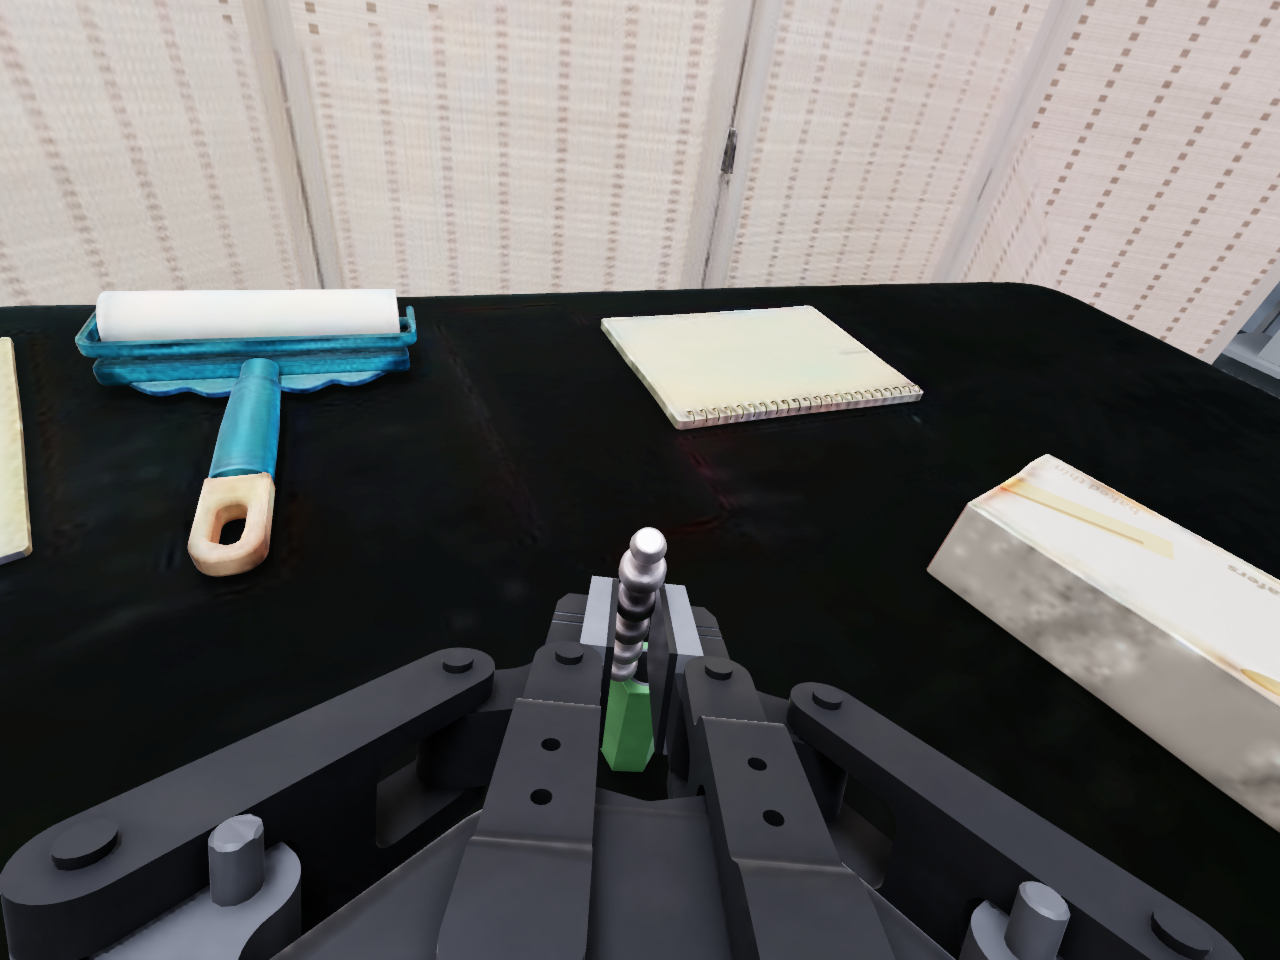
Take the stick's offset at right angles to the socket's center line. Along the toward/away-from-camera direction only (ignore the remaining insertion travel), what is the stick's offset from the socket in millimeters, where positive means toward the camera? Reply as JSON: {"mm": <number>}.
{"mm": 3.9}

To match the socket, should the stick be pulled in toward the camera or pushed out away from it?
Pushed out

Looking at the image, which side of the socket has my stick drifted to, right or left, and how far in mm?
Left, 8.1 mm

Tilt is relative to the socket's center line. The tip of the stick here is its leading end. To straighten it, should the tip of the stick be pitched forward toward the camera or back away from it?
The tip should be pitched forward toward the camera.
